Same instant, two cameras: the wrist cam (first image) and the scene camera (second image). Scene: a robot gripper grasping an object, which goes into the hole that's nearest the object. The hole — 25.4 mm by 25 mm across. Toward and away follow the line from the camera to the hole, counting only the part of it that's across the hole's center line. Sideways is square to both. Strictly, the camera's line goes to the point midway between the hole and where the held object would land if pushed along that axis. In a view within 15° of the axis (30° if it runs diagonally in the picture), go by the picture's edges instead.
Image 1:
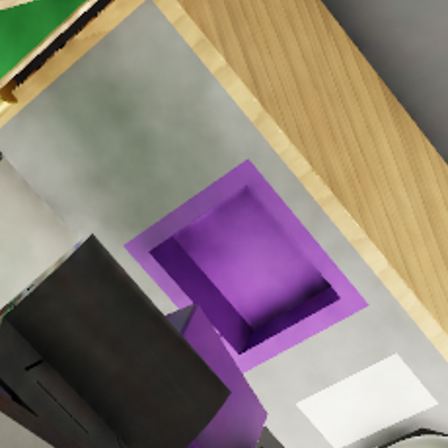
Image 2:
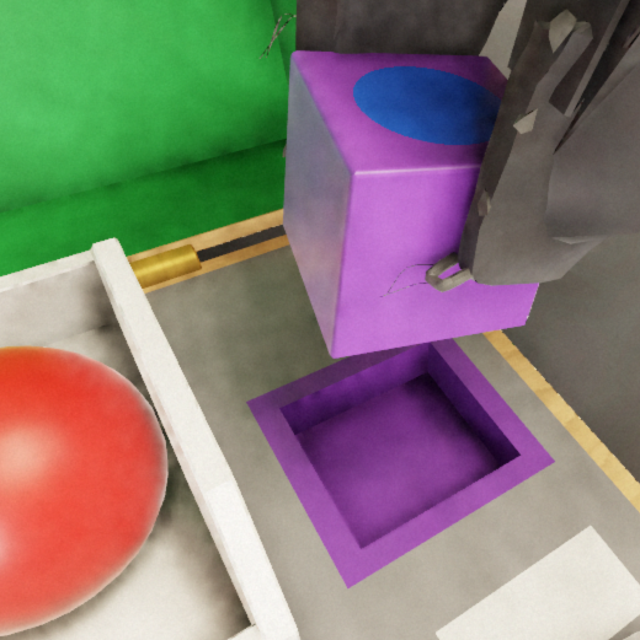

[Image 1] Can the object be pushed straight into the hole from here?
Not yet. Swing the object's rear end 4 deg left and 7 deg away from the camera, pivoting on its leading end. Roll it 10 deg counterclockwise, as seen from its rear end. Then guide it straight in.
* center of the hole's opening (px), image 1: (243, 274)
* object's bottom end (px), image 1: (175, 381)
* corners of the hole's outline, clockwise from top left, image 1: (148, 249), (248, 184), (342, 301), (238, 355)
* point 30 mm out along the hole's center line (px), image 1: (176, 377)
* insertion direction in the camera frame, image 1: [0.36, -0.60, 0.71]
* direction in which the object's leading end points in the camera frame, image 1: [0.25, -0.57, 0.79]
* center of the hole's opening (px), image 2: (399, 431)
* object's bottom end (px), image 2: (401, 275)
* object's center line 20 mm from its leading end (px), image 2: (429, 121)
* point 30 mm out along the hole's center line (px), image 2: (399, 281)
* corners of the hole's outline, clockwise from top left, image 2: (280, 405), (430, 340), (522, 458), (359, 550)
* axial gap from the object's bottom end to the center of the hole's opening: 30.9 mm
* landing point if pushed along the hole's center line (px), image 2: (401, 431)
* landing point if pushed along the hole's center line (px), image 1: (244, 275)

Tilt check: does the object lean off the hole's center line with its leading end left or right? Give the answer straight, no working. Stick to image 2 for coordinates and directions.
left
